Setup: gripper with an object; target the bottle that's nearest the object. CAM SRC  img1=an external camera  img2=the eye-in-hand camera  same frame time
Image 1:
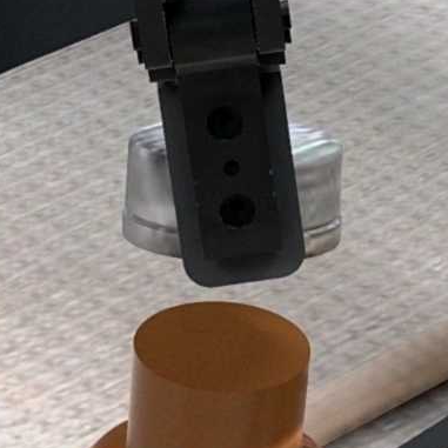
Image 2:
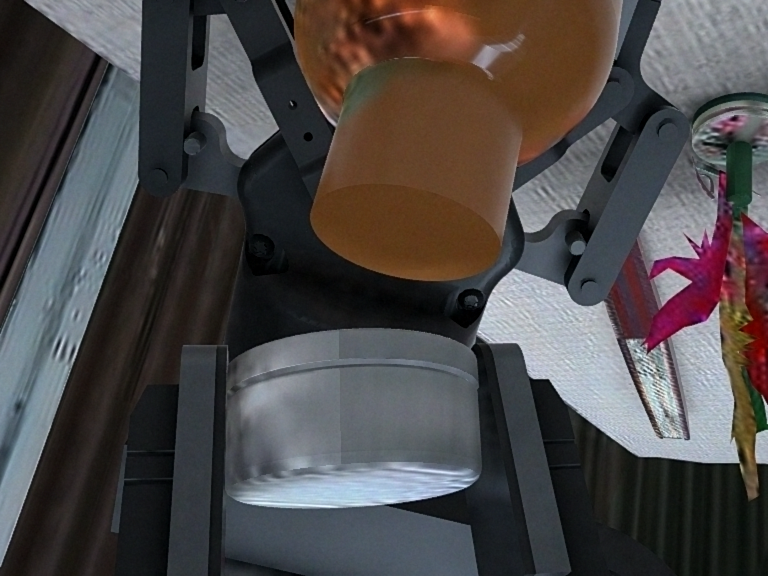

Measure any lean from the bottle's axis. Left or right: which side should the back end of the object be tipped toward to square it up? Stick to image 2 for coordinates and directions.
Left
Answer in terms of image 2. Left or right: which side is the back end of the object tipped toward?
Right
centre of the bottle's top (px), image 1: (222, 345)
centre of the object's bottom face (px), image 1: (231, 236)
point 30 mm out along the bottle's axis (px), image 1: (231, 207)
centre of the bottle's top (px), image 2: (404, 237)
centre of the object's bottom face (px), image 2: (351, 371)
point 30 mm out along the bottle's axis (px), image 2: (371, 399)
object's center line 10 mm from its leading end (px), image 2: (354, 431)
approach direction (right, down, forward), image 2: [0.19, -0.89, 0.40]
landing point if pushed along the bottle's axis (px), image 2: (381, 232)
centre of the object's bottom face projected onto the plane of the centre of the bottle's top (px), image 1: (223, 356)
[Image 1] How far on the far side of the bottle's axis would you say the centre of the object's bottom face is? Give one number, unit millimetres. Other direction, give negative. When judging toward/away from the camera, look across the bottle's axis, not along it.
-4.0
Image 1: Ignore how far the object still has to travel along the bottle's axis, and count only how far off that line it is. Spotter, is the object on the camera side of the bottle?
Yes
